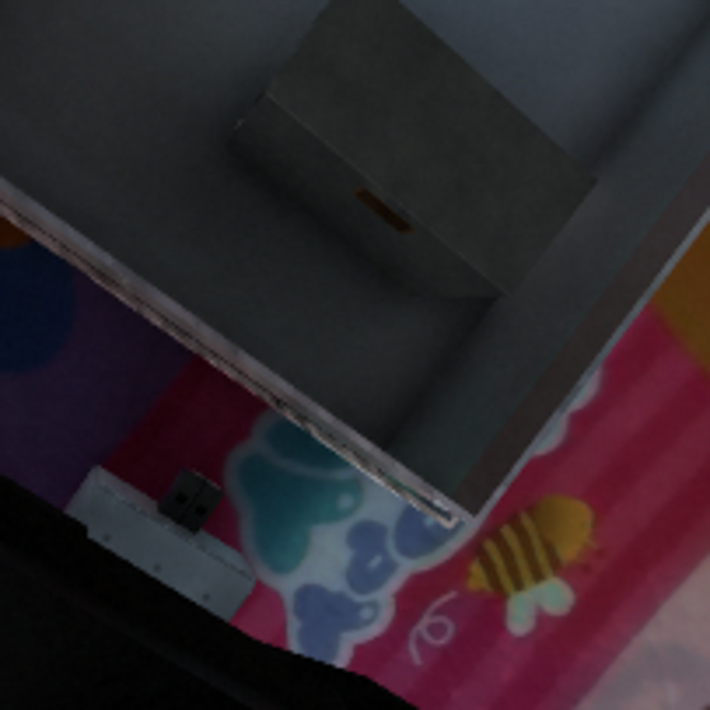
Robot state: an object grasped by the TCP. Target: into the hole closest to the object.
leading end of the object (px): [204, 479]
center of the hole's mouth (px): [383, 211]
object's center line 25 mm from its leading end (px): [149, 559]
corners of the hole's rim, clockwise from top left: [353, 194], [366, 189], [413, 228], [398, 231]
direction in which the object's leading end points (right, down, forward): [0.56, -0.82, -0.08]
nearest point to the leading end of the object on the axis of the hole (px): [194, 469]
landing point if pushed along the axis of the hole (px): [396, 216]
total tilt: 2°
